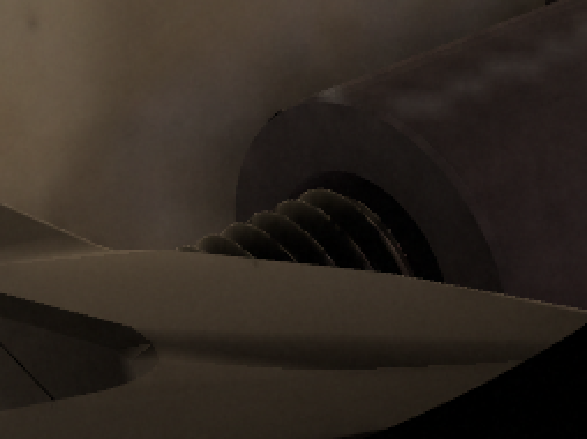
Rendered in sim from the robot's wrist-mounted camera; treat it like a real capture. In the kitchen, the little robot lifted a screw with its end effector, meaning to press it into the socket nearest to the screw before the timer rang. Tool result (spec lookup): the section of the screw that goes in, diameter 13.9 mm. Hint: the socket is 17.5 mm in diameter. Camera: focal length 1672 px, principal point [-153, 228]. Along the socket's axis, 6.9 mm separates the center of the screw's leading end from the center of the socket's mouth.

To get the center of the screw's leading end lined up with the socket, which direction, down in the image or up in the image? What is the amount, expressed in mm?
Down, 0.2 mm
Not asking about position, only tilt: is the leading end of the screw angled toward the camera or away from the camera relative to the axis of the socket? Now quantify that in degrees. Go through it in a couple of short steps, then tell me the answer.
Leading end at [374, 271]
10 mm back along its center line: [245, 329]
If it were straight, that would be at [260, 322]
The difference has a component of 20.8 px away from the camera
At about 8.58 px/mm, that's 20.8 / 8.58 = 2.4 mm
Its back end leans asin(2.4 / 10) = 14° that way, so its leading end points toward the camera
Final answer: Toward, 14°
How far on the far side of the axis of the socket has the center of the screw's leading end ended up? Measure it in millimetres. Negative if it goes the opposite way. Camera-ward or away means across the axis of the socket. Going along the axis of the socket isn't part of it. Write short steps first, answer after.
Leading end at [374, 271], socket at [360, 281]
Gap along the axis ≈ 6.9 mm
Pushed straight in, it lands at [448, 238]
Its miss has a component of 97.8 px toward the camera
Scale that way ≈ 9.09 px/mm
Offset = 97.8 / 9.09 = 10.8 mm
Final answer: -10.8
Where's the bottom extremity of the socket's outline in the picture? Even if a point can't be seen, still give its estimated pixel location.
[413, 388]
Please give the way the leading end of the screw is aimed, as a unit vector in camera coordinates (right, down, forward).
[0.91, -0.38, 0.15]
